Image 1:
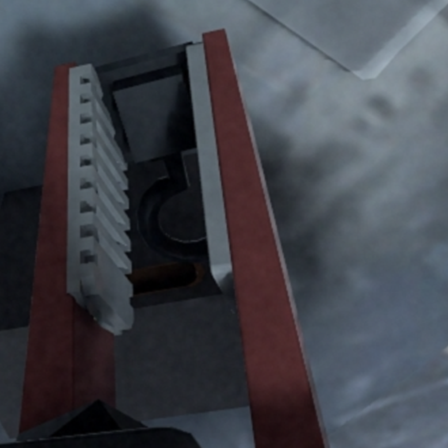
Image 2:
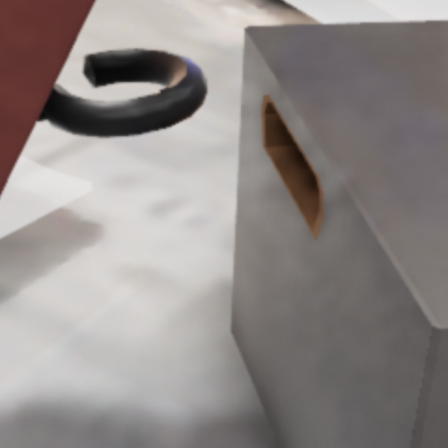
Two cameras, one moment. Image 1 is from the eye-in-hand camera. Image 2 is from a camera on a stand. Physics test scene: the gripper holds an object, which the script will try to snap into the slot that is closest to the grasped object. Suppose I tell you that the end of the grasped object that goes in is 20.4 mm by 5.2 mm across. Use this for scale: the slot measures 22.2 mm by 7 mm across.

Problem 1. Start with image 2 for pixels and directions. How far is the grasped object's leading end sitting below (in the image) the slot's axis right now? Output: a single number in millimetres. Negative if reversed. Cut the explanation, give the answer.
-10.7
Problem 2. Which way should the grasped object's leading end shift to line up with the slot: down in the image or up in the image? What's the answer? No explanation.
Down
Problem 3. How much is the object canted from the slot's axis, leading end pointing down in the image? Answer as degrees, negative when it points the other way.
-6
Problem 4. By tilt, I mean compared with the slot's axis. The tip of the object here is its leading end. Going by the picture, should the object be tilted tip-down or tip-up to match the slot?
tip-down
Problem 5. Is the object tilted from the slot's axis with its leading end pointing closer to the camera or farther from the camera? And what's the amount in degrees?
Closer, 4 degrees
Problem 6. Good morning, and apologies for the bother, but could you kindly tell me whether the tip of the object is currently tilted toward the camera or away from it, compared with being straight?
Toward
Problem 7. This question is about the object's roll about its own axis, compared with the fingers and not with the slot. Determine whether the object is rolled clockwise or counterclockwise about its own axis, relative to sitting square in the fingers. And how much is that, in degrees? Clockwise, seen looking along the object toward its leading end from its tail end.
Counterclockwise, 7 degrees
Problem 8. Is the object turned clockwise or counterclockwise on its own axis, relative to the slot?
Counterclockwise
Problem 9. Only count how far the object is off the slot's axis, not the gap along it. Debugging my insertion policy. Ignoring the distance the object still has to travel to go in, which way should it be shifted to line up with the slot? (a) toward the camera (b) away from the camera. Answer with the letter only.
a
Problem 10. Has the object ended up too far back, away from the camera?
Yes
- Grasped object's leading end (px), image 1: (201, 260)
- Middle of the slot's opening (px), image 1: (146, 280)
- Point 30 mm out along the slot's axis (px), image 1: (102, 166)
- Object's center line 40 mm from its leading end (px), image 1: (147, 76)
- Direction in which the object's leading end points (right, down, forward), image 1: [0.27, 0.89, 0.36]
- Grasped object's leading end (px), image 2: (206, 78)
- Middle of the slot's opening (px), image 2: (290, 162)
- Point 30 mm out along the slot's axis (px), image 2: (24, 184)
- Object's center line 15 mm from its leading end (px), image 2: (81, 97)
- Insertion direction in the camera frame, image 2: [0.91, -0.13, 0.40]
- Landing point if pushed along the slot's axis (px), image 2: (260, 75)
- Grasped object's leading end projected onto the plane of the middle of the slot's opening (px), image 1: (210, 285)
